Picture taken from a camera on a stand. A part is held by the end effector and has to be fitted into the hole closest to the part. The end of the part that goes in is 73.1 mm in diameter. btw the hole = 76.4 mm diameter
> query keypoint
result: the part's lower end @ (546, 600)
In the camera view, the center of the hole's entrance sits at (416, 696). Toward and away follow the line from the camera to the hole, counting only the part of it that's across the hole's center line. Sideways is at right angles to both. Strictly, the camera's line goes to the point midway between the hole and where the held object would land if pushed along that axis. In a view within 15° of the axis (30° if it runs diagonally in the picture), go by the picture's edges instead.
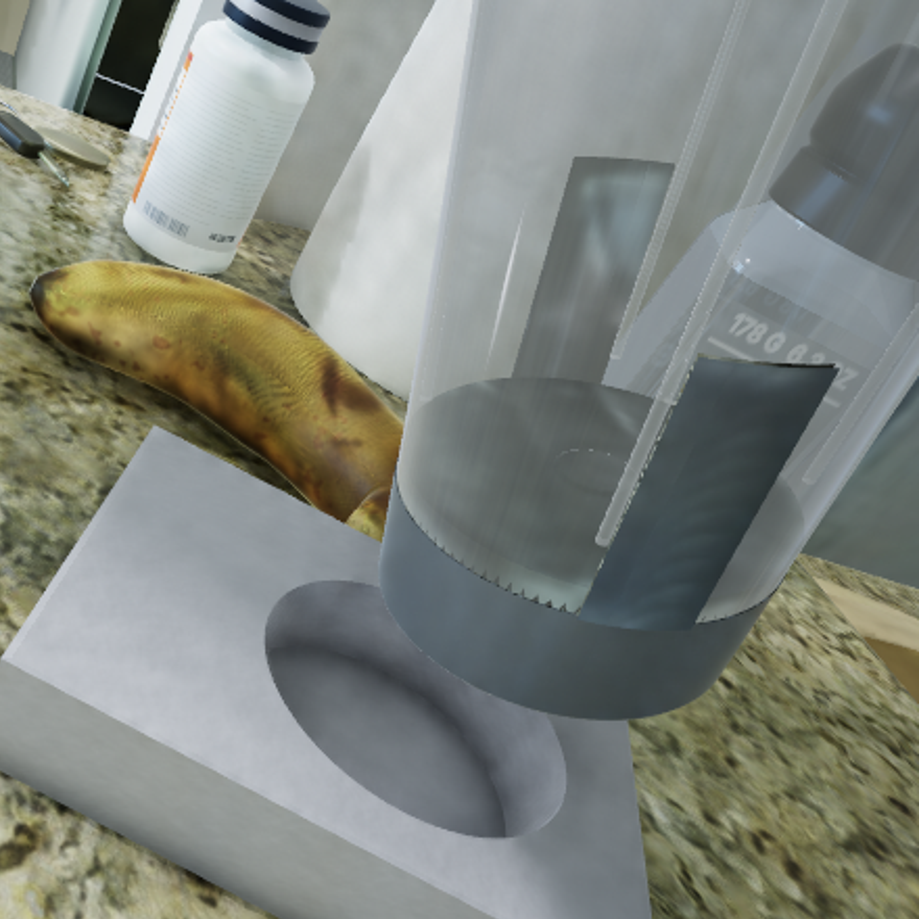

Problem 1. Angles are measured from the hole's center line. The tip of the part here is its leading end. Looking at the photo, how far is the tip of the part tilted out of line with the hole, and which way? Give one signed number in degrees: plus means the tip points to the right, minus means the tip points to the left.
15°

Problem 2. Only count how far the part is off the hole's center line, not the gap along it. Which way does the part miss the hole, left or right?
right

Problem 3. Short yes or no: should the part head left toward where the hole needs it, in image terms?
Yes

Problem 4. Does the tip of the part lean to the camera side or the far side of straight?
It leans to the far side, by 12°.

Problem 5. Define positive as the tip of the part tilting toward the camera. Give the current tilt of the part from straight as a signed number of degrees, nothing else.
-12
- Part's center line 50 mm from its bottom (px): (627, 391)
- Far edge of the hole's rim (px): (470, 633)
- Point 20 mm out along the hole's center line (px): (465, 636)
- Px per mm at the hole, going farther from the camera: 2.4
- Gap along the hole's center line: 35.0 mm
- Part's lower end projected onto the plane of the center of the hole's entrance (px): (455, 708)
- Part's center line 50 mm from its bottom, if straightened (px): (709, 406)
